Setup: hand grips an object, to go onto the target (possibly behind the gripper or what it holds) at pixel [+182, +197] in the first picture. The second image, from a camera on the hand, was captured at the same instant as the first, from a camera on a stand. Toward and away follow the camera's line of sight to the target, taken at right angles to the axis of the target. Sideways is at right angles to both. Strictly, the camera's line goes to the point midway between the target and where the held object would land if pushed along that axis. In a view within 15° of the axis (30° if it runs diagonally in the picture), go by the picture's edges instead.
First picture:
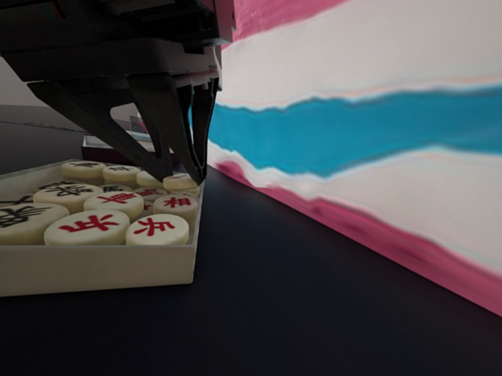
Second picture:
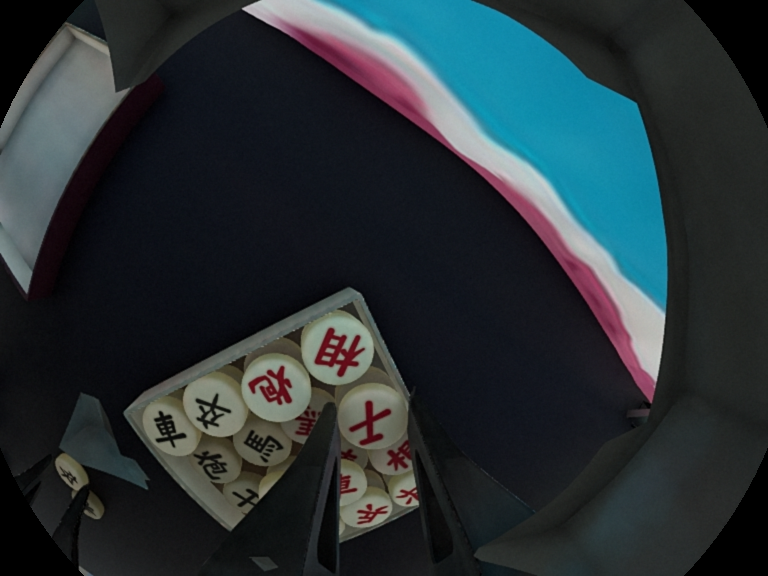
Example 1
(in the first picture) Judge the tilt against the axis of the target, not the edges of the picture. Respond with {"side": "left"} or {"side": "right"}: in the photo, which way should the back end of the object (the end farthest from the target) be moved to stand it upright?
{"side": "right"}

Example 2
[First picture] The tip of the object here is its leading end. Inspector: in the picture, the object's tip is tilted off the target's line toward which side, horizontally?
Right

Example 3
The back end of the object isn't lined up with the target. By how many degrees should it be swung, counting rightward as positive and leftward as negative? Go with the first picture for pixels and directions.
+9°

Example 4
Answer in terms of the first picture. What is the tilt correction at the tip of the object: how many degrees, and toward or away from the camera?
9° away from the camera

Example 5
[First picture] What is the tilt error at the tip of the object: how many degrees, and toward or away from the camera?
9° toward the camera

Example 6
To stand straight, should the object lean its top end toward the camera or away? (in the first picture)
toward
